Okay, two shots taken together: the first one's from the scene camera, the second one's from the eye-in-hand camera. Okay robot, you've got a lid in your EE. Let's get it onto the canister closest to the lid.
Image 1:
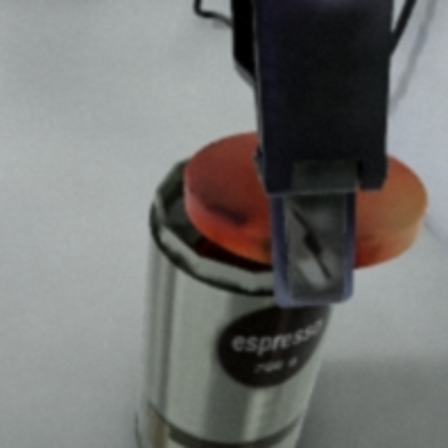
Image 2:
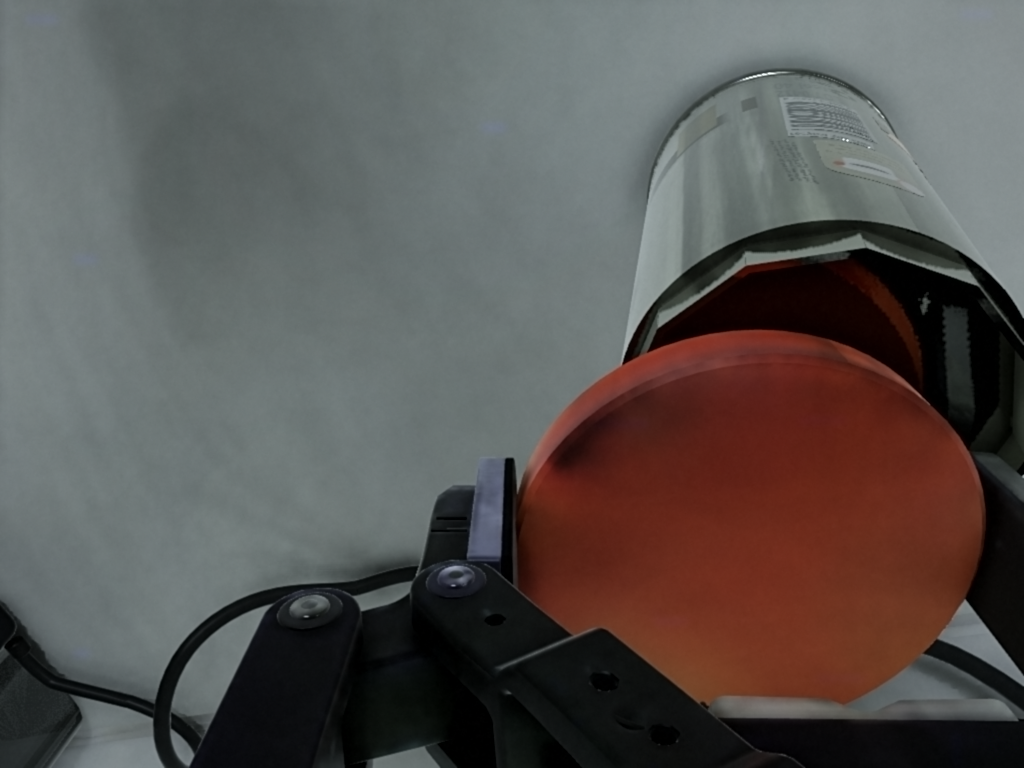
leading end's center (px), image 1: (304, 205)
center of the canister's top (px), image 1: (258, 203)
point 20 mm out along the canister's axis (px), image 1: (267, 155)
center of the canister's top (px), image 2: (821, 435)
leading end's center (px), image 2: (731, 529)
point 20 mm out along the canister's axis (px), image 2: (836, 506)
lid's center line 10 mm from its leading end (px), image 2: (744, 566)
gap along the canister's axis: 12.2 mm
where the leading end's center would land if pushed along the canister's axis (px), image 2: (729, 487)
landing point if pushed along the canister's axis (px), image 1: (298, 233)
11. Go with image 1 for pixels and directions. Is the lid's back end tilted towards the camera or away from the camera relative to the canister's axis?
away
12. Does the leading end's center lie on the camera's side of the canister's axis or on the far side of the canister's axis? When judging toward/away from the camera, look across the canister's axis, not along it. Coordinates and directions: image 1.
camera's side
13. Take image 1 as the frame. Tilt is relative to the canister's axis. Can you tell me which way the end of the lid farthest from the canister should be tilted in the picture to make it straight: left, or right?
Right
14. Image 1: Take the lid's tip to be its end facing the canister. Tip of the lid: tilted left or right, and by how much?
Right by 5°
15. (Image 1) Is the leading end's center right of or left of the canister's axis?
right
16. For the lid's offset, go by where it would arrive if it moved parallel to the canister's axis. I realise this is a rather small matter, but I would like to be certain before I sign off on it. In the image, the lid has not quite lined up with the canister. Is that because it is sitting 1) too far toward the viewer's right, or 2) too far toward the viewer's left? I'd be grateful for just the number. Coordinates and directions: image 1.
1
